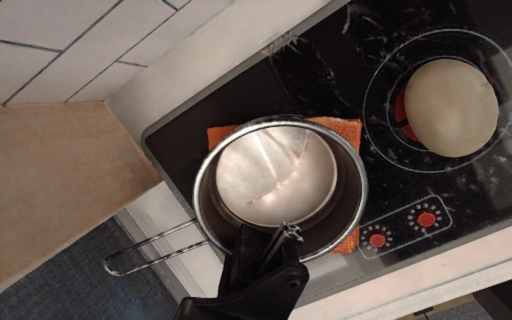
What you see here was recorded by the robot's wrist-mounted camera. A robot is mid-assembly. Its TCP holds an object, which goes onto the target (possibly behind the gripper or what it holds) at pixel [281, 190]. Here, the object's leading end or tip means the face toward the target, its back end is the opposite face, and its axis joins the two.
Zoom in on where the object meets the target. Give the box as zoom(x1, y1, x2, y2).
zoom(130, 20, 410, 300)
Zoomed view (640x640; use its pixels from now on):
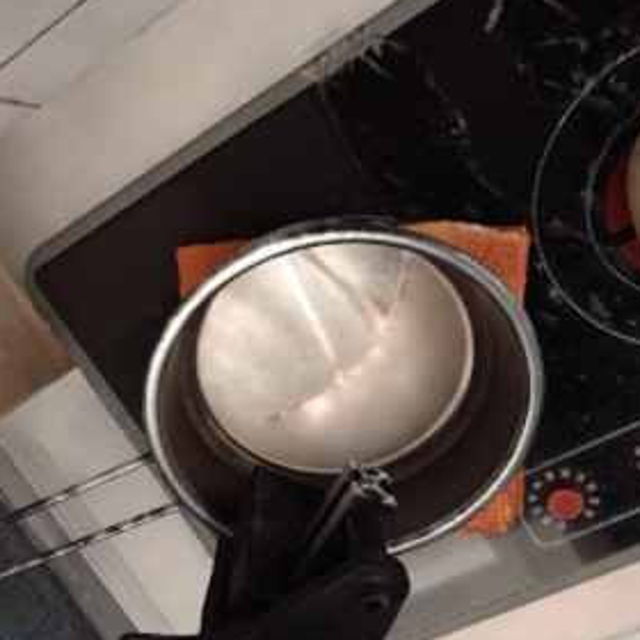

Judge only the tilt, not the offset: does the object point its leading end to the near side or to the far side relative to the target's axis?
near side

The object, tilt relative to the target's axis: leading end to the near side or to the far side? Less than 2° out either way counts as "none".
near side

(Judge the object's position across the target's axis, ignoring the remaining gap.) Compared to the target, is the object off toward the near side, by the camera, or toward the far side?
Toward the near side, 14.4 mm.

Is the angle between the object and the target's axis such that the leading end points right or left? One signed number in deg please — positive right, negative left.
-10
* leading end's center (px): (333, 362)
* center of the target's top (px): (346, 390)
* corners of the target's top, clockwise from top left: (170, 233), (526, 217), (513, 538), (201, 529)
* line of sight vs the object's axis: 30°
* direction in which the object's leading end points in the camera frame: [-0.03, -0.42, 0.90]
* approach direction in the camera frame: [0.13, -0.25, 0.96]
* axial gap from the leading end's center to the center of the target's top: 16.8 mm
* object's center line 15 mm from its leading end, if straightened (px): (329, 380)
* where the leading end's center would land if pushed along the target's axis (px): (336, 345)
